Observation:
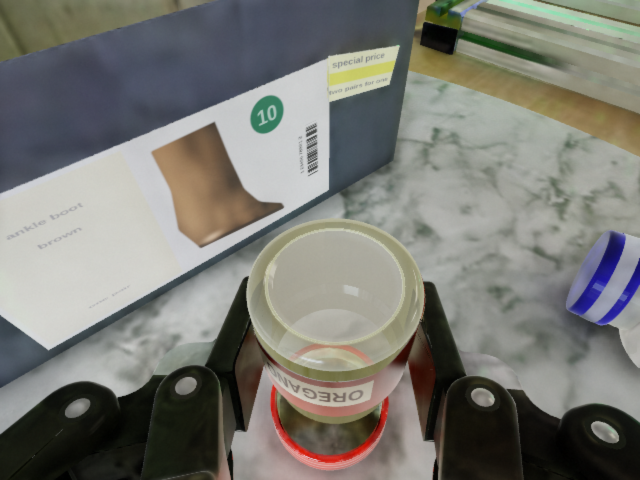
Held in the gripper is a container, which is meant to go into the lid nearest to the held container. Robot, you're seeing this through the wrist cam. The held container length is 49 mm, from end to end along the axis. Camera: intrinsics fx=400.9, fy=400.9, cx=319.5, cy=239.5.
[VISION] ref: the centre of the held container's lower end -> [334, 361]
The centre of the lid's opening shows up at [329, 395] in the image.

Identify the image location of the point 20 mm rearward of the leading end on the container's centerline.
[334, 333]

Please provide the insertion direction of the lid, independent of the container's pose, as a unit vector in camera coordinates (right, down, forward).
[0.02, 0.64, 0.77]

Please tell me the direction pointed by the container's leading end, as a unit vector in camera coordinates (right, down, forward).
[0.03, 0.64, 0.76]

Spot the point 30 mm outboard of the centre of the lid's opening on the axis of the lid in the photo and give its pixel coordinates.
[328, 363]

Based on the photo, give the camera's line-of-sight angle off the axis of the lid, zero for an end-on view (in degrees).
18.6

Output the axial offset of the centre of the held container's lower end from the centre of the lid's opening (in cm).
2.07

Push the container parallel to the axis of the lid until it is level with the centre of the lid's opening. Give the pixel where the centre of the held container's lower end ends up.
[334, 383]

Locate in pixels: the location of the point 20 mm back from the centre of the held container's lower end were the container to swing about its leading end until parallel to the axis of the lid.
[334, 333]

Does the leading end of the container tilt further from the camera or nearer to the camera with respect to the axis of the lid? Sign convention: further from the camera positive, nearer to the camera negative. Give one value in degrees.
-0.3

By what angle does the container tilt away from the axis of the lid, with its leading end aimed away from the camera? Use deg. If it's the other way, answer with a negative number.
-0.3

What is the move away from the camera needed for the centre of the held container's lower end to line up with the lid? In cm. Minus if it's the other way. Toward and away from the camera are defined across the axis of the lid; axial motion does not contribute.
-0.47

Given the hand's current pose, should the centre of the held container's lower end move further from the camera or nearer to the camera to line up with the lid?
Nearer
